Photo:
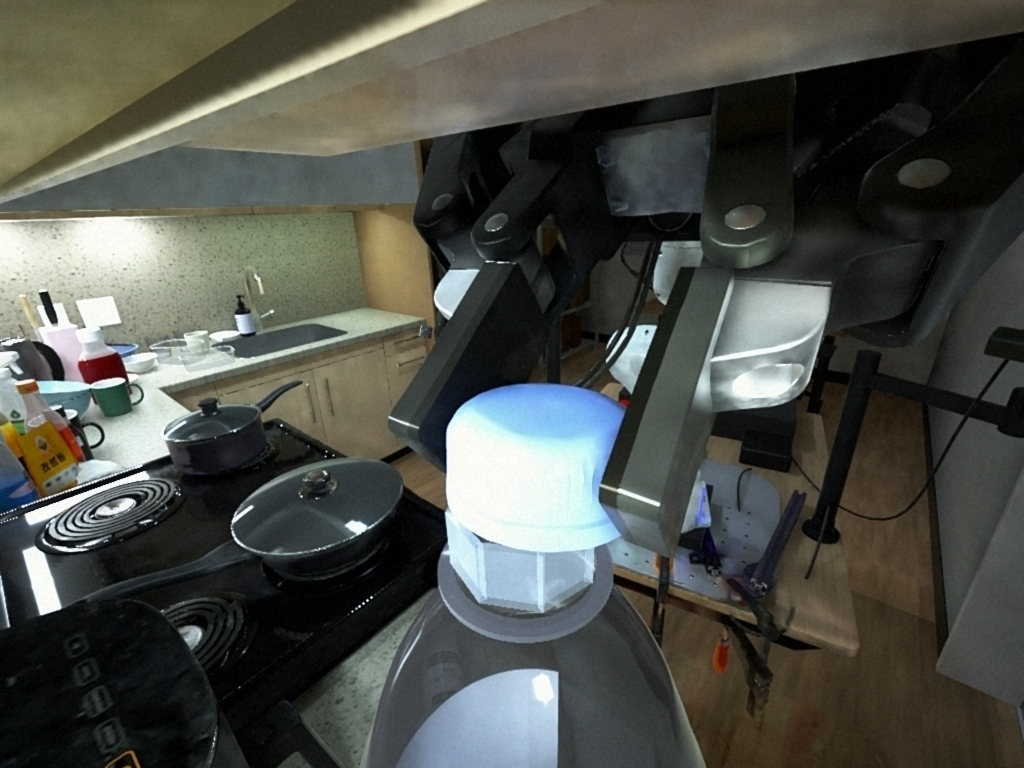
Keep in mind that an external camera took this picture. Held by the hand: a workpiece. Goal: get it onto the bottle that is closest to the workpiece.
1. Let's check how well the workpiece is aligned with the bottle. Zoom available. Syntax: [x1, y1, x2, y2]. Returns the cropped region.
[360, 270, 740, 650]
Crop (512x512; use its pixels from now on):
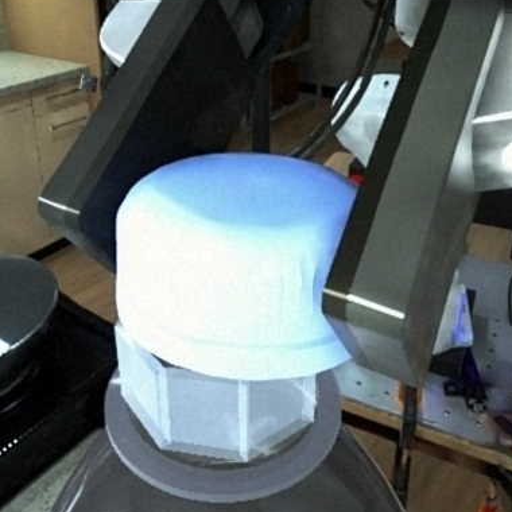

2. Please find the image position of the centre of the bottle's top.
[219, 311]

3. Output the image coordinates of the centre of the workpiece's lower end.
[246, 296]

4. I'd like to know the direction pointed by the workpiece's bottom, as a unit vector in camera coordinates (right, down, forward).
[-0.02, 0.95, 0.32]

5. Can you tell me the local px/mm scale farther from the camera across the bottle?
4.7

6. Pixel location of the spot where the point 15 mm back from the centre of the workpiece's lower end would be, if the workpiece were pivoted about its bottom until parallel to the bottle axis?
[245, 187]

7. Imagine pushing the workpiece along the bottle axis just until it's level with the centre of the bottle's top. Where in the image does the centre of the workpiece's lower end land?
[246, 316]

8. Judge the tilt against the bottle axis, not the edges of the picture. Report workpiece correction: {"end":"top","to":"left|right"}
{"end":"top","to":"left"}

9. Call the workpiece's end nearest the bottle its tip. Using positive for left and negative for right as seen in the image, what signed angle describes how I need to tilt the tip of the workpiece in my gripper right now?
-3°

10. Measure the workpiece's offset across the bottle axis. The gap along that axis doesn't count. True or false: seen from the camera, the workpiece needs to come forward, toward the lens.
False

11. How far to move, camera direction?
1.2 mm away from the camera.

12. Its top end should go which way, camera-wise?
Toward the camera.

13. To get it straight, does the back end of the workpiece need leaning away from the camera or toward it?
Toward the camera

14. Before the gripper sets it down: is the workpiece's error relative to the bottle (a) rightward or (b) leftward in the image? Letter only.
a
